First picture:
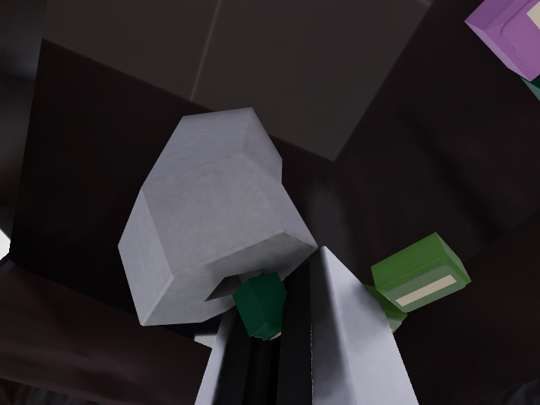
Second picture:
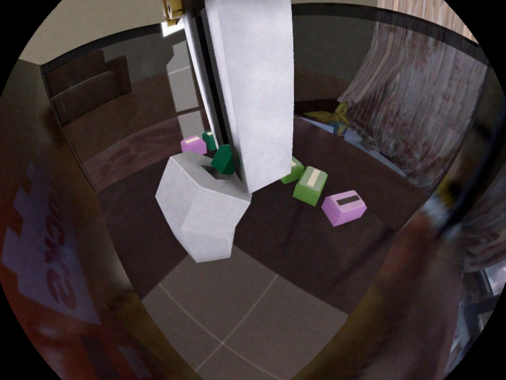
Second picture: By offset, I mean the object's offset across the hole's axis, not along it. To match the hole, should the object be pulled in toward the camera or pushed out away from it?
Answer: Pulled in
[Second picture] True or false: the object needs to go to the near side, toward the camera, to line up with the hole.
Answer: True
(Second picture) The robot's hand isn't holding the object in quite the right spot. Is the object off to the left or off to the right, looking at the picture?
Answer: It's off to the right.
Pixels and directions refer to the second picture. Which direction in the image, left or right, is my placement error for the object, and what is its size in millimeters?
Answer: Right, 1 mm
